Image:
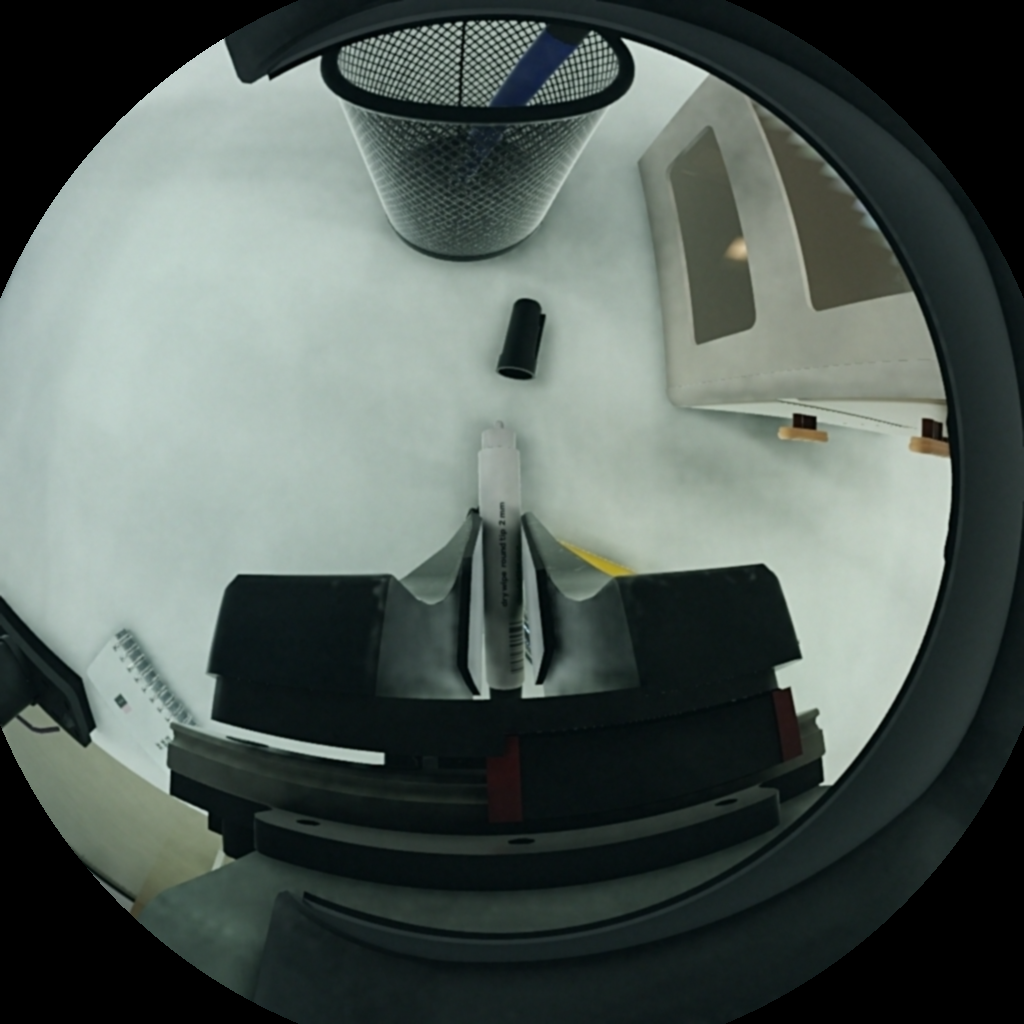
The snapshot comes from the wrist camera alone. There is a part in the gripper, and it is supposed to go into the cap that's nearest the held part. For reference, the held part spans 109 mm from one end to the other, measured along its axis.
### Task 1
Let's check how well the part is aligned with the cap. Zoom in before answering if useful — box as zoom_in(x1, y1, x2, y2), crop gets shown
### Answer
zoom_in(360, 350, 620, 610)
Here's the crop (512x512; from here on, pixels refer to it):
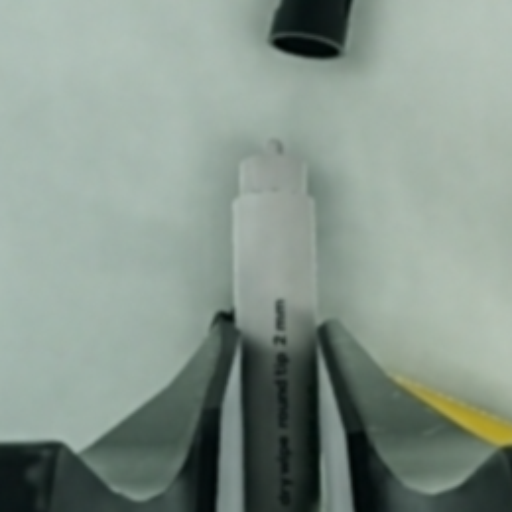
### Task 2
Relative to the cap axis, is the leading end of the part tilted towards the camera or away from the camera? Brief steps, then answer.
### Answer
If it were straight, the part would be seen about 80° from end-on
It's seen about 70° from end-on
Its rear end leans 80 - 70 = 10° towards the camera, so its leading end points away from the camera
=> away
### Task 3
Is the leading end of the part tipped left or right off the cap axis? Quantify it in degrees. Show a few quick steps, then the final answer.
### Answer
Leading end at (273, 138)
50 mm back along its center line: (280, 392)
If it were straight, that would be at (232, 385)
The difference has a component of 46.7 px right
At about 5.14 px/mm, that's 46.7 / 5.14 = 9.1 mm
Its rear end leans asin(9.1 / 50) = 10° that way, so its leading end points left
=> left, 10°
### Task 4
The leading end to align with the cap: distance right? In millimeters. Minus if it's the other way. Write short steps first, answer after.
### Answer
Leading end at (273, 138), cap at (306, 47)
Gap along the axis ≈ 20.6 mm
Pushed straight in, it lands at (290, 42)
Its miss has a component of 16.1 px left
Scale that way ≈ 4.9 px/mm
Offset = 16.1 / 4.9 = 3.3 mm
=> 3.3
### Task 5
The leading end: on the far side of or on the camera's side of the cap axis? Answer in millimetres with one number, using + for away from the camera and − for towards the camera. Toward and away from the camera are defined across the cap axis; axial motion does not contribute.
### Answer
-1.4
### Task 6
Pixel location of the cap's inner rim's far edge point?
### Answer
(304, 56)
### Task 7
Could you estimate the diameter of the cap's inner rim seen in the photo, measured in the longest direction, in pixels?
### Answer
68 px
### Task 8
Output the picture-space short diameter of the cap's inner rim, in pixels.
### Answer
20 px
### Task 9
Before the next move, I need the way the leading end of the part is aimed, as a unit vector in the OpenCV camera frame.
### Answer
[-0.03, -0.99, 0.11]
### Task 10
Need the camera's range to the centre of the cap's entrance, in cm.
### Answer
15.8 cm
